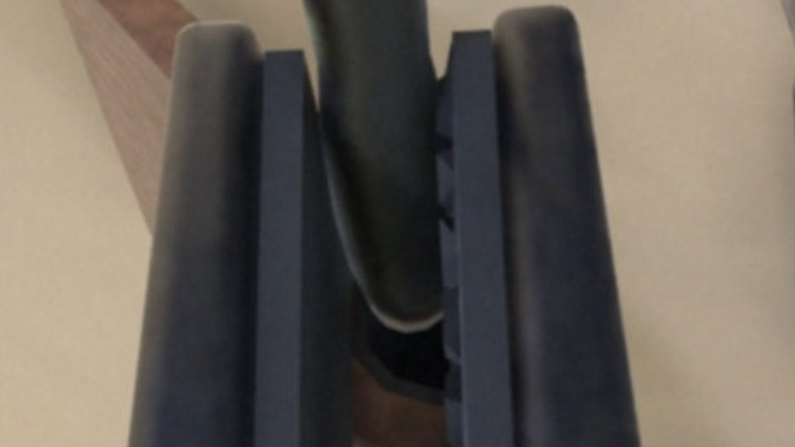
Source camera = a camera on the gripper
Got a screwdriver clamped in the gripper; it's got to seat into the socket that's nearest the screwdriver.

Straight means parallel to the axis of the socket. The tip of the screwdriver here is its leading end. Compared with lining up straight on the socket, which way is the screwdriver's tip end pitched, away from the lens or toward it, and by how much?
Away from the lens, 6°
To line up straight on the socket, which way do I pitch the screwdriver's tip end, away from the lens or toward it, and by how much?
Toward the lens, 6°
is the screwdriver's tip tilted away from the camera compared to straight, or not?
yes
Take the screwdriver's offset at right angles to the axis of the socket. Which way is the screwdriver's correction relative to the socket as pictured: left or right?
Right
